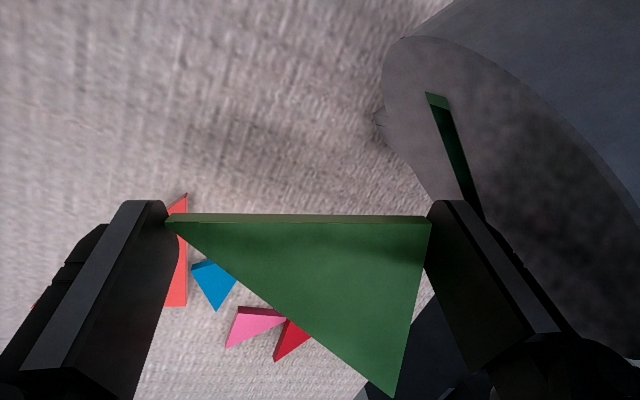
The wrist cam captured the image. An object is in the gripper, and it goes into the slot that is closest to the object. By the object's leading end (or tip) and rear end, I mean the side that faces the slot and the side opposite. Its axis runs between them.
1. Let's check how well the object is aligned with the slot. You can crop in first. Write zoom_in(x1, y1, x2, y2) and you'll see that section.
zoom_in(170, 0, 500, 330)
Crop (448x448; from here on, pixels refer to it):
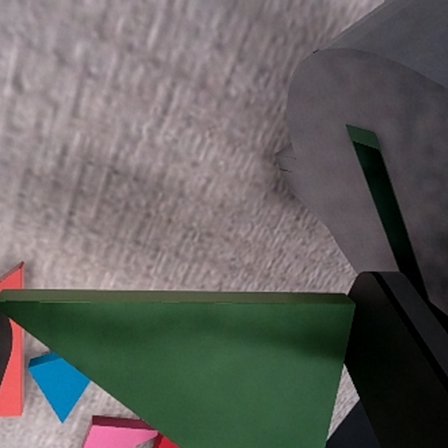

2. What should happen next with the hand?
Swing the object's rear end 7° up in the image and 4° towards the camera, pivoting on its leading end. Roll it 10° clockwise, as seen from its rear end. Then slide it straight in.

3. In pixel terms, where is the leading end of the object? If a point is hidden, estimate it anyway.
(350, 298)

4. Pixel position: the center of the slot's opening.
(406, 263)

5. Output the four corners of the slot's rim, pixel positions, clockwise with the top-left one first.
(352, 140), (379, 150), (446, 355), (422, 334)

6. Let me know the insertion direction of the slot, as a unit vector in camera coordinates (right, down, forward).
[0.83, -0.55, -0.11]

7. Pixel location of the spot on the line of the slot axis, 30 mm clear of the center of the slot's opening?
(284, 338)

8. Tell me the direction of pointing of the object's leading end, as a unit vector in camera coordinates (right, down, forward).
[0.75, -0.65, -0.15]

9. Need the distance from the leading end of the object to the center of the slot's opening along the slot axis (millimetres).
13.4

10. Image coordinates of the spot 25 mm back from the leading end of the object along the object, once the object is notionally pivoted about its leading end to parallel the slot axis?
(253, 358)

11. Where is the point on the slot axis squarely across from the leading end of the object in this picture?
(350, 297)

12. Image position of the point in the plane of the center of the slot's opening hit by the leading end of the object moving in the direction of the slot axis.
(406, 264)
